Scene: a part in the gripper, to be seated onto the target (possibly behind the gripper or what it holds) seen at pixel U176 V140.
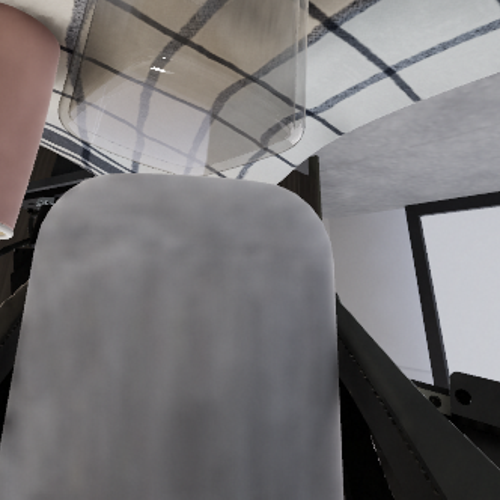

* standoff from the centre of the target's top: 12 mm
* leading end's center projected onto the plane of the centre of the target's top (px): (196, 134)
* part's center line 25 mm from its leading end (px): (183, 287)
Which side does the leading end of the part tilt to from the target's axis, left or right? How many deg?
4° left
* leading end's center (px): (190, 178)
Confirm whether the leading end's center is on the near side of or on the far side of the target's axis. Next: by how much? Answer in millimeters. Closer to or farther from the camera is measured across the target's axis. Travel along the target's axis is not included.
5 mm to the near side
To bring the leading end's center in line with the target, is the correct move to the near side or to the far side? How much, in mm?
5 mm to the far side
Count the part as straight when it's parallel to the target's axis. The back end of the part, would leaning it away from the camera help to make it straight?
No
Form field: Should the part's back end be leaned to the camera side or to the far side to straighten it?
The back end should be leaned 16° to the camera side.
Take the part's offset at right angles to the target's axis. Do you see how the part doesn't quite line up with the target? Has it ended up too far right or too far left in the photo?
It's ended up too far right.
